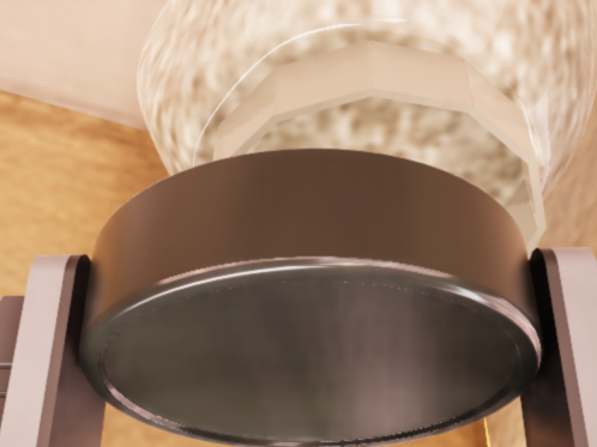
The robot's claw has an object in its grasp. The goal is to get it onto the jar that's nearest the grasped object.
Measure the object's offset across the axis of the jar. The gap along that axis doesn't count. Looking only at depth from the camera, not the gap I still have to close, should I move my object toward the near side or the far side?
Toward the far side.
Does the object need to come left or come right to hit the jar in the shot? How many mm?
Right, 10.6 mm
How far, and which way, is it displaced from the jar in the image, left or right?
10.6 mm left
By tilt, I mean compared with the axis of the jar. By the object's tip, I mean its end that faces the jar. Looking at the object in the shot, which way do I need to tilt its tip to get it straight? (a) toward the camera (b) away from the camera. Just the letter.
b
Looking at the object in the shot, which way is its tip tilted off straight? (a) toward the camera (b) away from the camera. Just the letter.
a
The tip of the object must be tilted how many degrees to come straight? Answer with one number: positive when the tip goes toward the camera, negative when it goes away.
-13°
